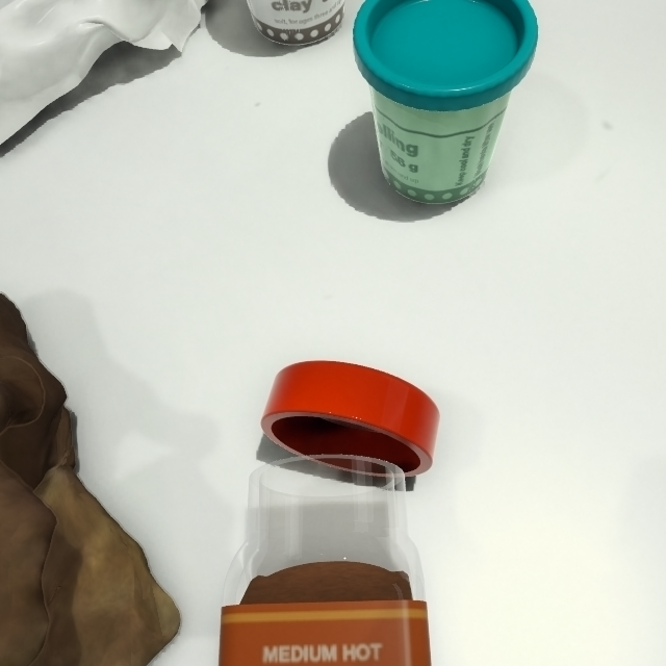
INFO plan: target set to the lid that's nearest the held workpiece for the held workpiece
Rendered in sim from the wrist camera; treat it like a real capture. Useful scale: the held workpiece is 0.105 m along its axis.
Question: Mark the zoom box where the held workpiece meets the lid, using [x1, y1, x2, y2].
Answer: [170, 336, 500, 666]
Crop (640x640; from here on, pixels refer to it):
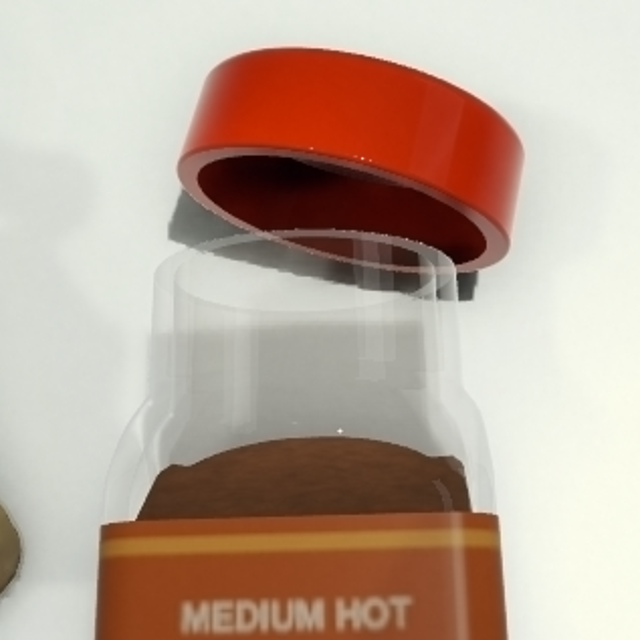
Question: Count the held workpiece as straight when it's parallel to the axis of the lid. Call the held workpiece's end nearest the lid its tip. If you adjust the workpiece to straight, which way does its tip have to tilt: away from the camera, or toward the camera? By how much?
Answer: Toward the camera, 3 degrees
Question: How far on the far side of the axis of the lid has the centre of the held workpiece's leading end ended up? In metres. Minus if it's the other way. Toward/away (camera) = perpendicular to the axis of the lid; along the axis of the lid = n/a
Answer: -0.0001
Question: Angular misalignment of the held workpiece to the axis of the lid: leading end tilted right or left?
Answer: left
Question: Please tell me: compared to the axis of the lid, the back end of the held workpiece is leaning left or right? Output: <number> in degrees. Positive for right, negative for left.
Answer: +15
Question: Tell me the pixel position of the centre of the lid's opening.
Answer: (340, 213)
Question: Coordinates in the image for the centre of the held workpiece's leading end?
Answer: (304, 274)
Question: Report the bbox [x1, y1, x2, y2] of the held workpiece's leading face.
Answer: [154, 229, 455, 312]
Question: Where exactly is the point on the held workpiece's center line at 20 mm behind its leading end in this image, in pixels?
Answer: (306, 439)
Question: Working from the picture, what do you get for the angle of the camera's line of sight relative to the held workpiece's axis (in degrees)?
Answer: 74
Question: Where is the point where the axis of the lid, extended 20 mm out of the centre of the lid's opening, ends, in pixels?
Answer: (302, 367)
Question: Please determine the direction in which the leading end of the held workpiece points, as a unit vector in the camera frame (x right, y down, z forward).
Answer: [-0.02, -0.89, 0.46]
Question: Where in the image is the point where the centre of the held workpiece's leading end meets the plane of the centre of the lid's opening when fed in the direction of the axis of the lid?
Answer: (321, 208)
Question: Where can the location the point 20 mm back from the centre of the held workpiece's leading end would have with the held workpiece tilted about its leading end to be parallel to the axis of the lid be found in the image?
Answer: (264, 435)
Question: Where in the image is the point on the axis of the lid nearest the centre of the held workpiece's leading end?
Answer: (323, 280)
